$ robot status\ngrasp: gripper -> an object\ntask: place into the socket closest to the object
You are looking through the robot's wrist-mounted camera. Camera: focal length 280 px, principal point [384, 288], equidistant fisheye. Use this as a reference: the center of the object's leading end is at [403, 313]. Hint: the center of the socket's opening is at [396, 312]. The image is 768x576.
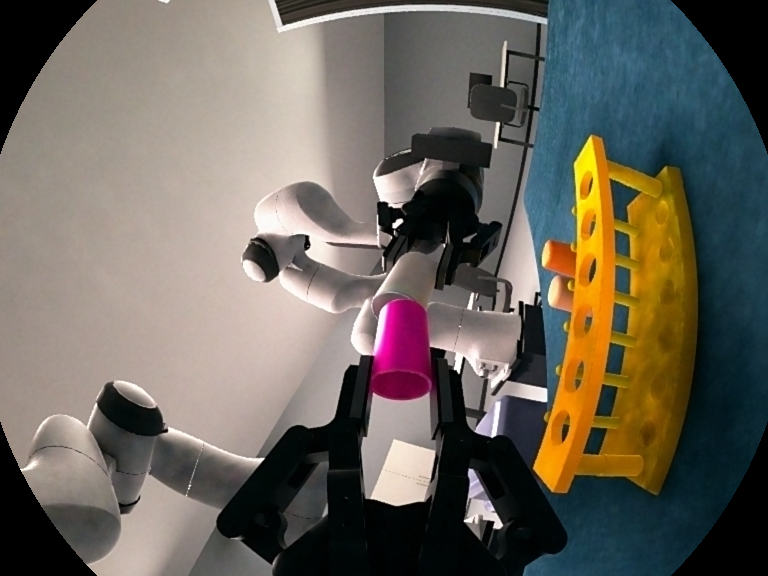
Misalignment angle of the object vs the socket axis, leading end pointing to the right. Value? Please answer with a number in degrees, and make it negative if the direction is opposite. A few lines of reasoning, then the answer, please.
Leading end at [403, 313]
50 mm back along its center line: [401, 382]
If it were straight, that would be at [376, 378]
The difference has a component of 24.9 px to the right
At about 1.94 px/mm, that's 24.9 / 1.94 = 12.8 mm
Its tail end leans asin(12.8 / 50) = 15° that way, so its leading end points to the left
=> -15
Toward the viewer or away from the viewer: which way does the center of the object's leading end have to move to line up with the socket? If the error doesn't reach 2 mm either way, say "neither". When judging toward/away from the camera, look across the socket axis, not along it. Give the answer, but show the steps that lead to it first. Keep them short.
Leading end at [403, 313], socket at [396, 312]
Gap along the axis ≈ 3.8 mm
Pushed straight in, it lands at [405, 309]
Its miss has a component of 6.6 px toward the viewer
Scale that way ≈ 1.06 px/mm
Offset = 6.6 / 1.06 = 6.2 mm
=> away
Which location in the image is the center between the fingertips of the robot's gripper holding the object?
[402, 376]
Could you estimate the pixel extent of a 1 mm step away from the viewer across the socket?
1.0
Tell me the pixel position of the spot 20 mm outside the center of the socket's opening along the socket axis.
[386, 334]
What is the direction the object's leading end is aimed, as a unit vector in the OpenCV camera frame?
[0.07, -0.65, 0.75]
